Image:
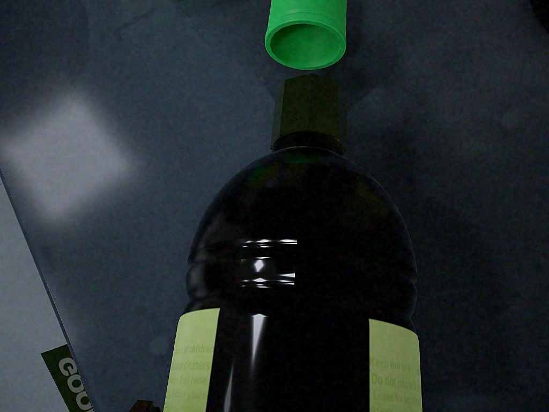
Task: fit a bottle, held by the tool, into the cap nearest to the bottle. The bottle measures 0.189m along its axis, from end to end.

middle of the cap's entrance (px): [304, 47]
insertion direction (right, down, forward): [0.10, -0.96, 0.28]
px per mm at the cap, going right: 2.7

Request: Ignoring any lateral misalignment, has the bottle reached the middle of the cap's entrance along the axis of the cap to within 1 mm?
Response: no
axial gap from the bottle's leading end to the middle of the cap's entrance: 23.4 mm

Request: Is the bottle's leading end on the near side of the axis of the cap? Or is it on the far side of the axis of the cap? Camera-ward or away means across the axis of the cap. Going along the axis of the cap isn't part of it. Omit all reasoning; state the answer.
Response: near side

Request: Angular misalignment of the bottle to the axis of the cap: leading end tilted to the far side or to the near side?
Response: far side

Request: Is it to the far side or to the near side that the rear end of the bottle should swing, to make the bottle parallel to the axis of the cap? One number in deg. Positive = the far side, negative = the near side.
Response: +7

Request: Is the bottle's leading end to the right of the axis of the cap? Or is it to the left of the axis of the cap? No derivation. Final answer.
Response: right

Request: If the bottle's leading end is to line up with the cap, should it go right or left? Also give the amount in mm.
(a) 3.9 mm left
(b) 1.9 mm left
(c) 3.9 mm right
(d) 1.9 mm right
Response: a
